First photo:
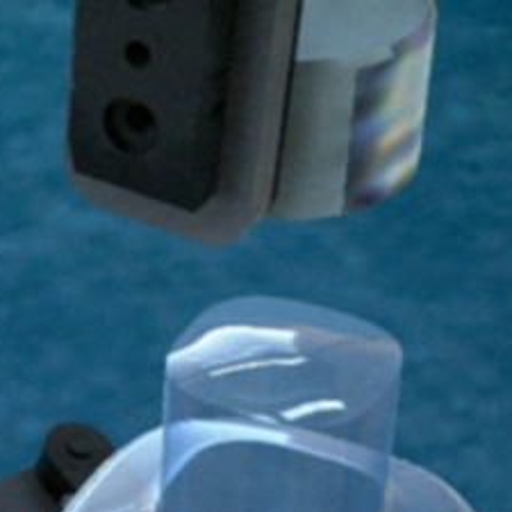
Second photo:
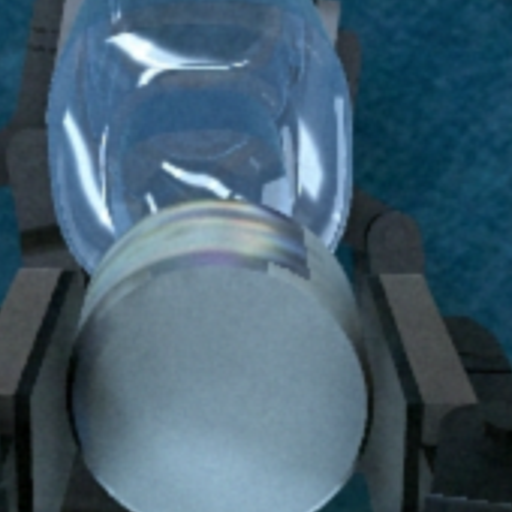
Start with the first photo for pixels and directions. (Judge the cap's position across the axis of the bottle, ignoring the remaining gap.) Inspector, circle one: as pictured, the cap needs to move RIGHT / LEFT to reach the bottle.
Right

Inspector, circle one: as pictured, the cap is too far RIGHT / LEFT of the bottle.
Left

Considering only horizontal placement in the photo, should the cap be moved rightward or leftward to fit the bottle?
It should be moved rightward.
